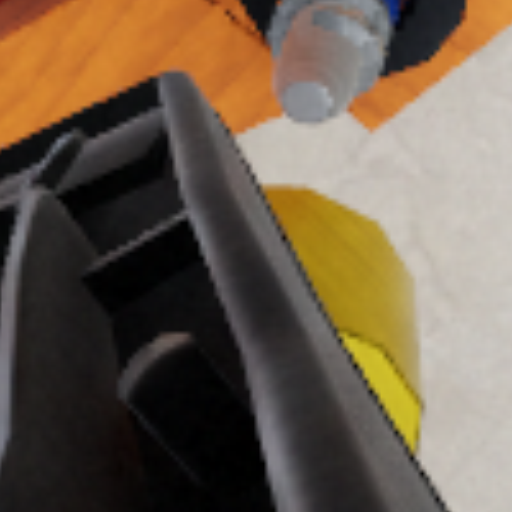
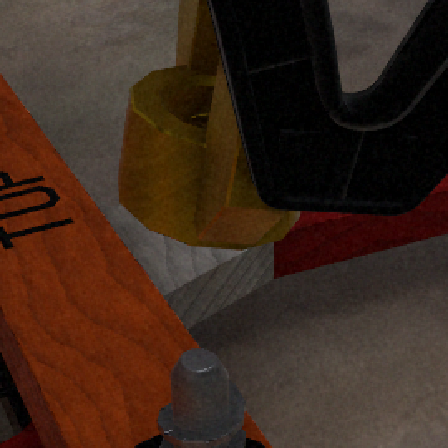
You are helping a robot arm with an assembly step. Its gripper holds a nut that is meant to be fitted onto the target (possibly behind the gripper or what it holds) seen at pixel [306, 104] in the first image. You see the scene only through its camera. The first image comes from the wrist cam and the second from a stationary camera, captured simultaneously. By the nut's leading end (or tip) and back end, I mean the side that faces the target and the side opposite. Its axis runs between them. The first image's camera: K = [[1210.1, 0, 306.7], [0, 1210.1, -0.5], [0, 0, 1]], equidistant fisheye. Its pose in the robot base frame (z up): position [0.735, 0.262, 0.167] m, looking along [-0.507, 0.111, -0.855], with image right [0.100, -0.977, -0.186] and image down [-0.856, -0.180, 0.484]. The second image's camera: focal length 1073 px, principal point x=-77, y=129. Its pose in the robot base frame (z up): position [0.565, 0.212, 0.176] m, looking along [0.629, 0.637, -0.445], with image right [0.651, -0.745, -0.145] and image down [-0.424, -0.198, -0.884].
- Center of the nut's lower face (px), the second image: x=205, y=201
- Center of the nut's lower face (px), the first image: x=265, y=300
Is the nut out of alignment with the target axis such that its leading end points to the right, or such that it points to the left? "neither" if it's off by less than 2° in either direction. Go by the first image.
Left
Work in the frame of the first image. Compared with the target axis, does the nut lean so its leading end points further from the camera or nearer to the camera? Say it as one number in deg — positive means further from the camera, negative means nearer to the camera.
6.1
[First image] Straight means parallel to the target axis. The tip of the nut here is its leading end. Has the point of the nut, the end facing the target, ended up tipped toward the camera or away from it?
Away from it
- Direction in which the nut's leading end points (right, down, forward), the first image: [0.02, -0.43, 0.90]
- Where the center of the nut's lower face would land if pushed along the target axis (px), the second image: x=211, y=363
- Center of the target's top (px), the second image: x=198, y=359
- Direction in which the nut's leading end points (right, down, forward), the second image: [-0.03, 0.87, 0.48]
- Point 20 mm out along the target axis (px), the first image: x=259, y=242
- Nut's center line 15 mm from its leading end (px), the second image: x=224, y=95
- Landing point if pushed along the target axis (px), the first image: x=326, y=107
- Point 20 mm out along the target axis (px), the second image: x=193, y=238
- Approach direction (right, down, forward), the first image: [0.19, -0.48, 0.85]
